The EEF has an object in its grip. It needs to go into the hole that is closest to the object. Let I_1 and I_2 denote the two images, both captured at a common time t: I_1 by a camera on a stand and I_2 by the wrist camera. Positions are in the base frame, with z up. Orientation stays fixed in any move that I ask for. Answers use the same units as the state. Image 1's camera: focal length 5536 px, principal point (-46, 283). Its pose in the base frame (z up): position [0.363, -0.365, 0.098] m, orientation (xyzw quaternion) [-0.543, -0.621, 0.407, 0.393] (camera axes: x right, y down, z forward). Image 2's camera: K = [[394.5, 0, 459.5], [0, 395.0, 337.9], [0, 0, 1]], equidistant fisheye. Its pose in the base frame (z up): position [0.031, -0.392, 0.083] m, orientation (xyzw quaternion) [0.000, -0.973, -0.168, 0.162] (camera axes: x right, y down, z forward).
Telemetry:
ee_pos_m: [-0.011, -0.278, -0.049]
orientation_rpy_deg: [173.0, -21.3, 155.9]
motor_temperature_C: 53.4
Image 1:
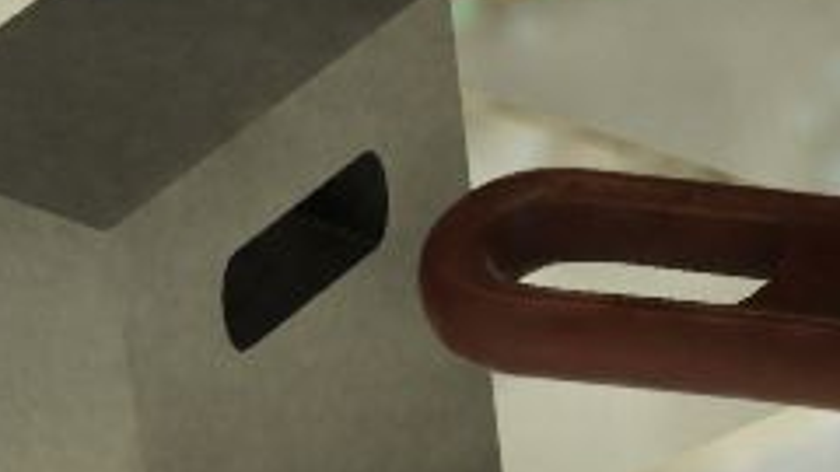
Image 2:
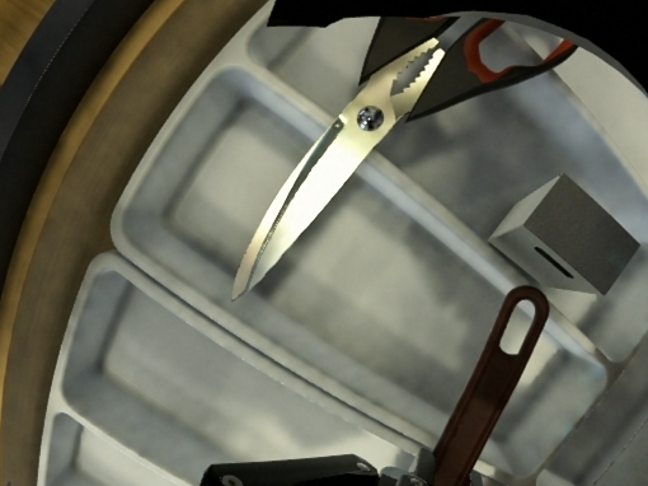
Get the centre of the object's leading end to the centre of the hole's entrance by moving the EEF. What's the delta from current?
[-0.010, -0.010, -0.004]
